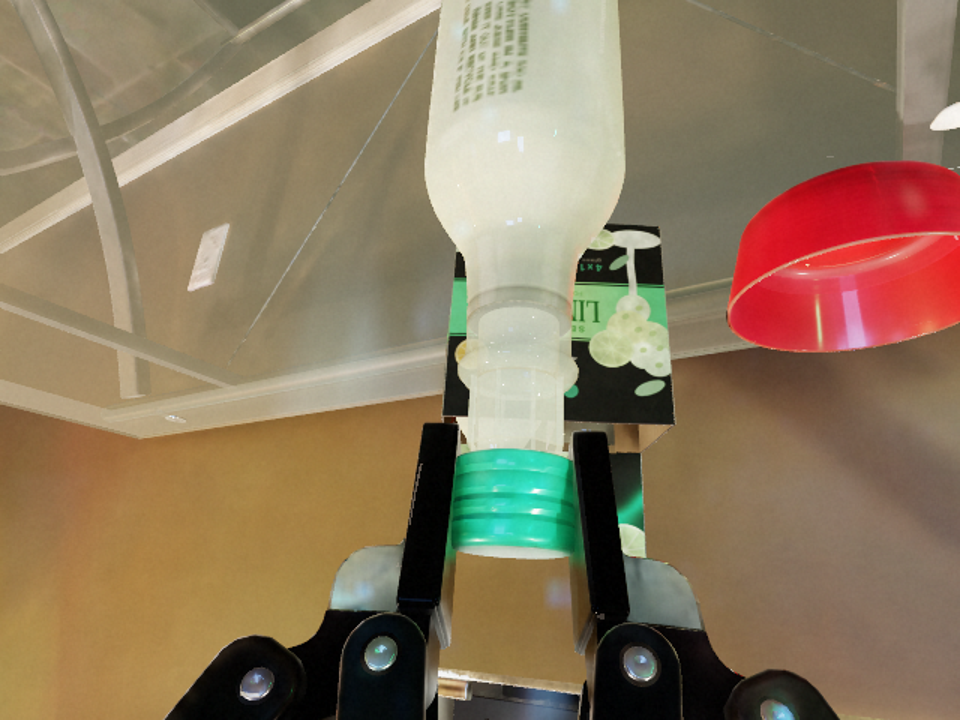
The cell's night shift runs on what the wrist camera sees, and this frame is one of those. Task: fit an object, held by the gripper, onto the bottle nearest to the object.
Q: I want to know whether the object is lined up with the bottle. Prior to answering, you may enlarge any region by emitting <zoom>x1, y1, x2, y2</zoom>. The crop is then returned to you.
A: <zoom>410, 380, 610, 580</zoom>
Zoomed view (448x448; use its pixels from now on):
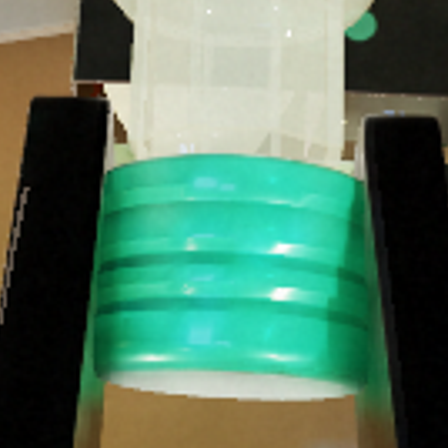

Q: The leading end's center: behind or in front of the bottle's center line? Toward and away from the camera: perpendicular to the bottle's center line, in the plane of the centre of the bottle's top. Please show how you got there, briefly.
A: Leading end at [234, 186], bottle at [235, 153]
Gap along the axis ≈ 2.4 mm
Pushed straight on, it lands at [234, 161]
Its miss has a component of 8.0 px away from the viewer
Scale that way ≈ 2.58 px/mm
Offset = 8.0 / 2.58 = 3.1 mm
Answer: behind

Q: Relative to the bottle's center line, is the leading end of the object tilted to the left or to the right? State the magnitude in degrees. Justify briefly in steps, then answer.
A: Leading end at [234, 186]
10 mm back along its center line: [230, 297]
If it were straight, that would be at [230, 297]
The difference has a component of 0.0 px to the left
At about 11.23 px/mm, that's 0.0 / 11.23 = 0.0 mm
Its back end leans asin(0.0 / 10) = 0° that way
Answer: 0 degrees

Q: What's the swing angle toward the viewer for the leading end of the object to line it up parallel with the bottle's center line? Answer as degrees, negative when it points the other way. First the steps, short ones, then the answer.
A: Leading end at [234, 186]
10 mm back along its center line: [230, 297]
If it were straight, that would be at [230, 297]
The difference has a component of 0.3 px toward the viewer
At about 1.57 px/mm, that's 0.3 / 1.57 = 0.2 mm
Its back end leans asin(0.2 / 10) = 1° that way, so its leading end points away from the viewer
Answer: 1
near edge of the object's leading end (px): [235, 149]
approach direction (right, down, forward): [0.05, -0.93, 0.37]
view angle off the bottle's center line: 76 degrees
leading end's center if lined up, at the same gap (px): [234, 179]
